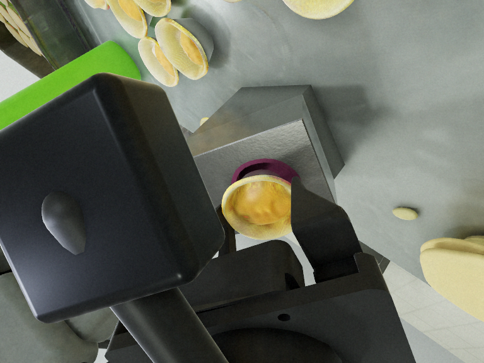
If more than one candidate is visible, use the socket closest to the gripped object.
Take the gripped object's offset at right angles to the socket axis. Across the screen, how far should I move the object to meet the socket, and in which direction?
3 mm to the right

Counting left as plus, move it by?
-3 mm

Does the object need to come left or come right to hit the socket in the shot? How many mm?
Right, 3 mm

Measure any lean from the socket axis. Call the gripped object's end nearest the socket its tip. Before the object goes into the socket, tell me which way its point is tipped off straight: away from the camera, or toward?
Away

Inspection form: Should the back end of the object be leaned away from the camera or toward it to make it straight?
The back end should be leaned 3° away from the camera.

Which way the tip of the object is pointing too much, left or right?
It points too much to the left.

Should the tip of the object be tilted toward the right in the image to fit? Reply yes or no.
yes

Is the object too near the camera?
Yes

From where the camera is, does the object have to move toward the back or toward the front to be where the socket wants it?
back

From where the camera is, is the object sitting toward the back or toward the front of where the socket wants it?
front
